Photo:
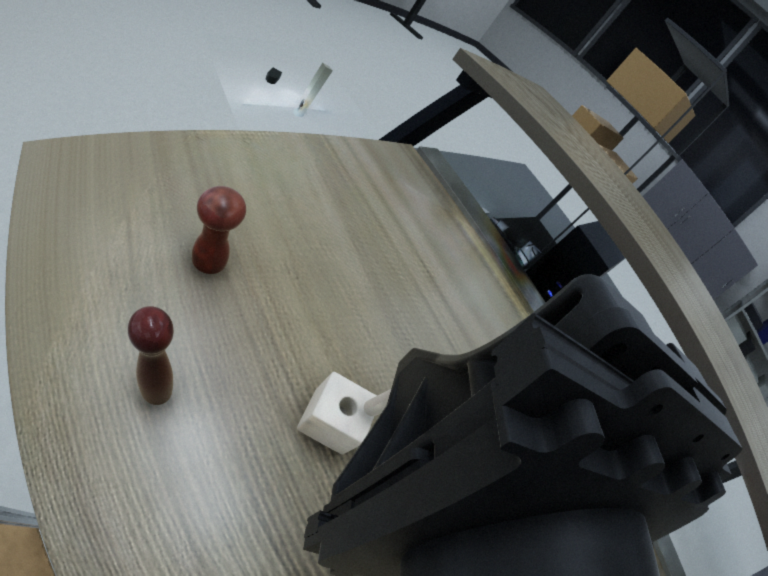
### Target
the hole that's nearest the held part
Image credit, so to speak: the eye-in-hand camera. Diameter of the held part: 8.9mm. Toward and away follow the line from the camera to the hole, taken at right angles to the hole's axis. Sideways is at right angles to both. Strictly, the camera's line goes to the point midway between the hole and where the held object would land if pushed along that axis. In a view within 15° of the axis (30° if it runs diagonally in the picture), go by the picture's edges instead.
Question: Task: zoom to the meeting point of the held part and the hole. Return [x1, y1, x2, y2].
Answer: [320, 350, 420, 450]
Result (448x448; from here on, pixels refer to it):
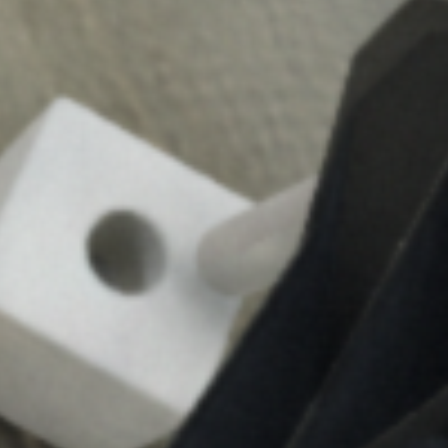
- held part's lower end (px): x=229, y=260
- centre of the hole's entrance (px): x=129, y=251
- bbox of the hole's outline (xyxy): [87, 209, 170, 294]
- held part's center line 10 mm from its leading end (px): x=271, y=241
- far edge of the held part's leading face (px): x=255, y=240
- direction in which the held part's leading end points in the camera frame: [-0.48, 0.45, 0.75]
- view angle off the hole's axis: 30 degrees
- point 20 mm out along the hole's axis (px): x=205, y=191
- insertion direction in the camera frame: [-0.46, 0.55, 0.70]
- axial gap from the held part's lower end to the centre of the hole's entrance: 2.9 mm
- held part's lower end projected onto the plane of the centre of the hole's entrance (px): x=218, y=268
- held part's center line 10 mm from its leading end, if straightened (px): x=269, y=232
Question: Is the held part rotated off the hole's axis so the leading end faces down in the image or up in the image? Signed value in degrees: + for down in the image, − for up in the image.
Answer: -6
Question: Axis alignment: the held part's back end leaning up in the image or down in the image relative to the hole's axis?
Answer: down
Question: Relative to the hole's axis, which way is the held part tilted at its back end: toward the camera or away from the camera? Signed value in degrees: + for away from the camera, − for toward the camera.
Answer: -3
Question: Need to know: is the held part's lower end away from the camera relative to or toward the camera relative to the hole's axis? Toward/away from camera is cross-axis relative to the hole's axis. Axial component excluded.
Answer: away
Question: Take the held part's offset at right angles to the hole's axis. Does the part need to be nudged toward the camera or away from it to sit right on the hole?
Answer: Toward it
